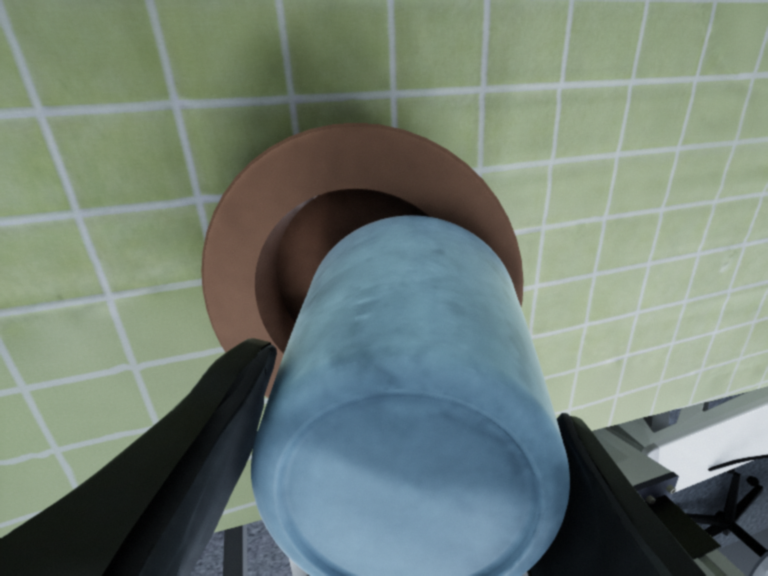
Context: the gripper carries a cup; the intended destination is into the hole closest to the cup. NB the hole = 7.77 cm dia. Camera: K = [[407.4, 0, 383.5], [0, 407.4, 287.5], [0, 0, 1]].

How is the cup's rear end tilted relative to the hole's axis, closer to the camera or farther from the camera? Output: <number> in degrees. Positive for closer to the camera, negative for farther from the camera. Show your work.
If it were straight, the cup would be seen about 22° from end-on
It's seen about 23° from end-on
Its rear end leans 23 - 22 = 1° farther from the camera, so its leading end points closer to the camera
Final answer: -1
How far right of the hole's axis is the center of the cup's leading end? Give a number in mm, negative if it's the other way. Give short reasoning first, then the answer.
Leading end at (410, 319), hole at (358, 296)
Gap along the axis ≈ 2.8 mm
Pushed straight in, it lands at (410, 316)
Its miss has a component of 55.0 px right
Scale that way ≈ 2.71 px/mm
Offset = 55.0 / 2.71 = 20.3 mm
Final answer: 20.3
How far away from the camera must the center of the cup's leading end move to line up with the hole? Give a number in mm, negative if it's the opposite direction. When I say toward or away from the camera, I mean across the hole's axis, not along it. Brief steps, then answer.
Leading end at (410, 319), hole at (358, 296)
Gap along the axis ≈ 2.8 mm
Pushed straight in, it lands at (410, 316)
Its miss has a component of 9.3 px farther from the camera
Scale that way ≈ 2.53 px/mm
Offset = 9.3 / 2.53 = 3.7 mm
Final answer: -3.7
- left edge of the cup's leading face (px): (308, 298)
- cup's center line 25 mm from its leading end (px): (409, 351)
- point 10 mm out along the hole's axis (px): (354, 306)
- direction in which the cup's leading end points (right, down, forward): [0.07, -0.32, 0.95]
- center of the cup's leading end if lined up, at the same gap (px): (357, 299)
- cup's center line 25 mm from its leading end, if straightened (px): (409, 350)
